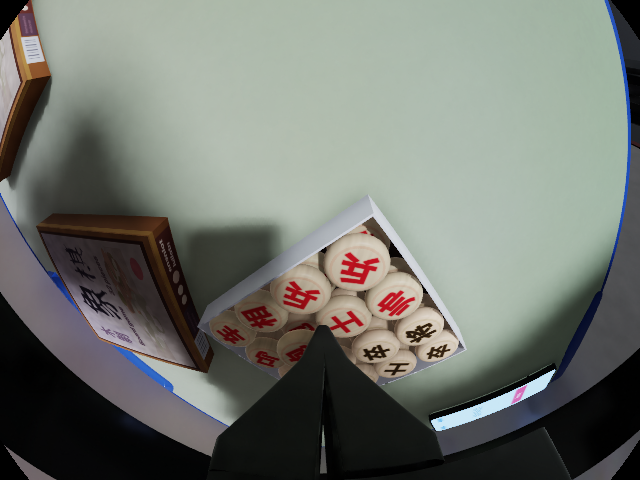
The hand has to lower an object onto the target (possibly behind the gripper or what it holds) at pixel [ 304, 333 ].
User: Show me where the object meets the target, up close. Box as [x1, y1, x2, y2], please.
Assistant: [260, 280, 360, 380]
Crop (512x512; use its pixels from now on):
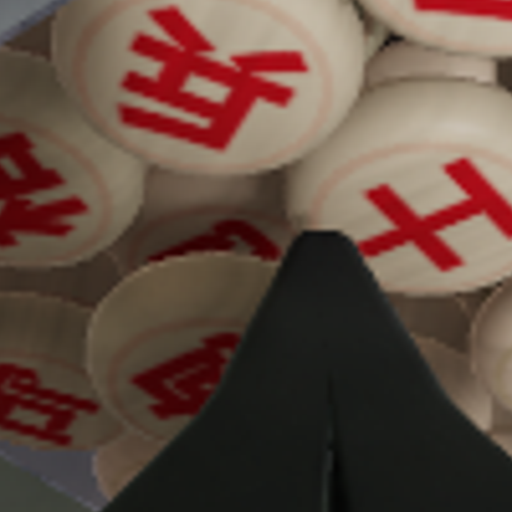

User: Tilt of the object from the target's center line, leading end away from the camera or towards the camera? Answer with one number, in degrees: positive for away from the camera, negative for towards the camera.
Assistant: 5

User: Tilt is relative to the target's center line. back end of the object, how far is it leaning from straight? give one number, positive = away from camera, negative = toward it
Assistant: -5°

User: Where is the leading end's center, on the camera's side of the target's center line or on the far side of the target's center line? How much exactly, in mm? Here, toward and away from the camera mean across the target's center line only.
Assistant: camera's side, 4 mm

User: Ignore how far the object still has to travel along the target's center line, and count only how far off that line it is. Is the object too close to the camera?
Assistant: Yes.

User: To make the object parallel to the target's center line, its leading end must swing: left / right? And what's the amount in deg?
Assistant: right, 1 degree

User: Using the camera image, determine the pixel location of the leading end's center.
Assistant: (226, 329)

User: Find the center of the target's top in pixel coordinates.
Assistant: (228, 273)

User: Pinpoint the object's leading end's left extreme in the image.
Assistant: (99, 315)

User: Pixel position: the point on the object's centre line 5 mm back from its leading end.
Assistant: (223, 368)

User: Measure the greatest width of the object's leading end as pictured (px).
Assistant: 254 px

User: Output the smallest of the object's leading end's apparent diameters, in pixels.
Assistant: 160 px

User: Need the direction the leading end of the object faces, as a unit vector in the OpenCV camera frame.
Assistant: [0.01, -0.45, 0.89]

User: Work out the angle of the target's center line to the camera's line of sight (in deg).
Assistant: 53 degrees

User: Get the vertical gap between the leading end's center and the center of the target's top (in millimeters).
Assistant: 10 mm

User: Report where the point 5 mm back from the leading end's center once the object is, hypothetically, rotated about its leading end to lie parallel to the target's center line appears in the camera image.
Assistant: (221, 370)

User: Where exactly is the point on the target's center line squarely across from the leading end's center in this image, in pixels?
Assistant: (219, 350)

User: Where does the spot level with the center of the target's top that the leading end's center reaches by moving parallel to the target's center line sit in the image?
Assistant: (235, 251)
